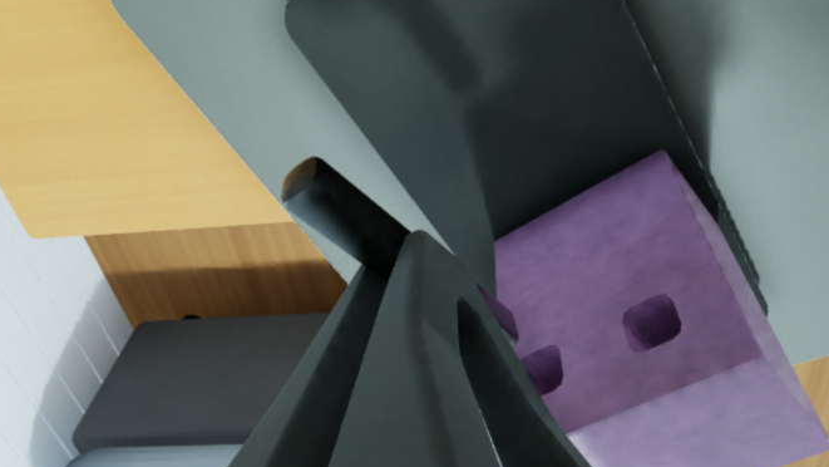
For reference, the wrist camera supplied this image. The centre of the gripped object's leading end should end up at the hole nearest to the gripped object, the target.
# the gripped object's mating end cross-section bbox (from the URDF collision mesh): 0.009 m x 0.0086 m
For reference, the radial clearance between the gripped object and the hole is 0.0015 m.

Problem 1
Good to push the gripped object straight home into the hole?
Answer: No. Swing the gripped object's rear end 5° up in the image and 10° away from the camera, pivoting on its leading end. Roll it 4° clockwise, as seen from its rear end. Then guide it straight in.
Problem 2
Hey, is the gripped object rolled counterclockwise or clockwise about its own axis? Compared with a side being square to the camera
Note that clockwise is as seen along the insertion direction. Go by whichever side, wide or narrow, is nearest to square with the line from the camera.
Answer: clockwise
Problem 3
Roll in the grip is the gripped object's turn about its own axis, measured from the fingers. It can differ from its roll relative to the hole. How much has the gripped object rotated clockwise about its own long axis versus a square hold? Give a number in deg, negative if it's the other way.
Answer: -1
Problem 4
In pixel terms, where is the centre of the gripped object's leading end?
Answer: [501, 334]
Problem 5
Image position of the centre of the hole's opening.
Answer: [539, 372]
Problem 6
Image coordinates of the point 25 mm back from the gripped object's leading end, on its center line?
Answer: [431, 280]
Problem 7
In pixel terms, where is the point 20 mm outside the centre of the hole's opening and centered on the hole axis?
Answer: [485, 320]
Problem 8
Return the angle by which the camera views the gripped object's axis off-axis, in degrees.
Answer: 42
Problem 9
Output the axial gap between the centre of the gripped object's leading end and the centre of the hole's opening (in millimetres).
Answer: 14.3
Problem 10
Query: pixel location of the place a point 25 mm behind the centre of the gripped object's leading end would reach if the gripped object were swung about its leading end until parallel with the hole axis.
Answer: [428, 263]
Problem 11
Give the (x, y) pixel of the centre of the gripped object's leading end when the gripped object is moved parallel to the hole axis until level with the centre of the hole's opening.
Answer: [539, 370]
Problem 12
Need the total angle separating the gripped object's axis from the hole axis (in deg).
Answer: 11
